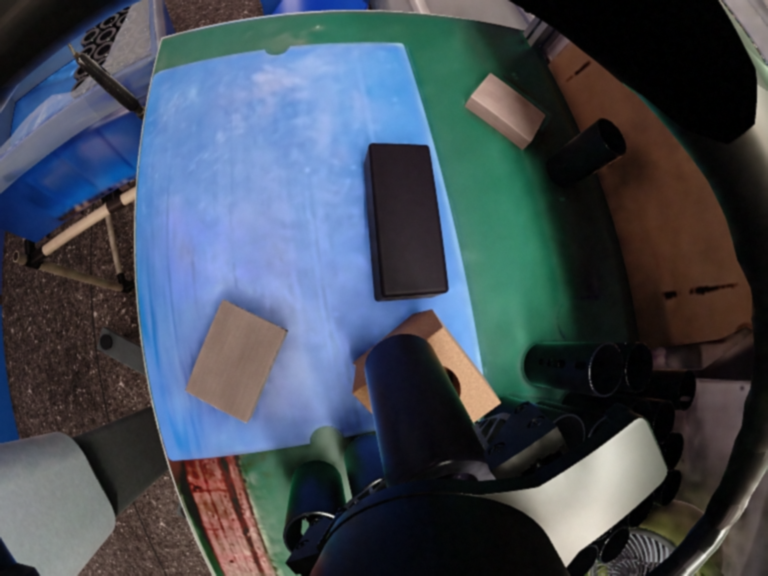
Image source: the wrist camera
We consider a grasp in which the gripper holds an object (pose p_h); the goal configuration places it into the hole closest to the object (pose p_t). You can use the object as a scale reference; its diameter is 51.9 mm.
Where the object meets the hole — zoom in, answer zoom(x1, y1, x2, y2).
zoom(230, 260, 510, 540)
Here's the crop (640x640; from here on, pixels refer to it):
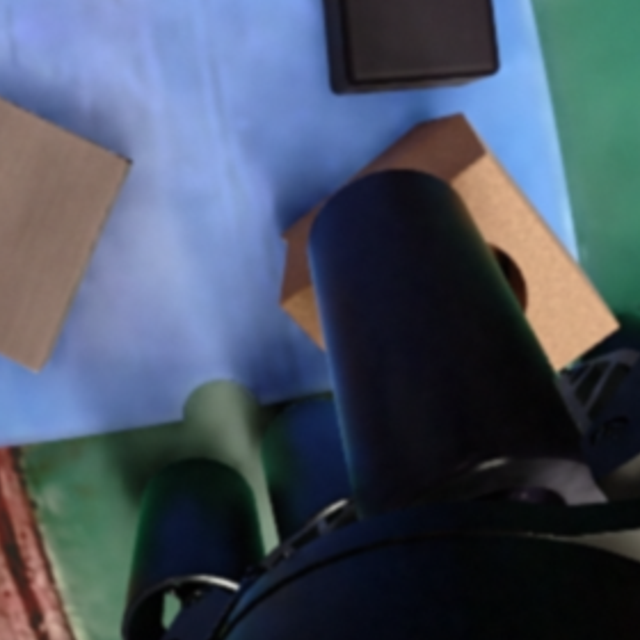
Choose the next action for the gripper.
Swing the object's tail end 5 degrees to the left and 11 degrees toward the viewer, pivoting on its leading end. Move the object 14.1 mm to the right and 31.8 mm away from the viewer. Then push it straight in.
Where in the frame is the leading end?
(390, 240)
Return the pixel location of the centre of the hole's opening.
(450, 307)
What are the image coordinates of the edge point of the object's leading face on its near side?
(374, 170)
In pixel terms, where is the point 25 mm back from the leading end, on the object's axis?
(407, 288)
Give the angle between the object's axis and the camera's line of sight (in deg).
36 degrees
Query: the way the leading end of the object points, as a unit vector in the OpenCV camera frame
[-0.15, -0.35, 0.92]
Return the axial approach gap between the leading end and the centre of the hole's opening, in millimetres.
5.5 mm
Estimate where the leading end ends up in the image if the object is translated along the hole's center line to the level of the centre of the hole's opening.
(389, 233)
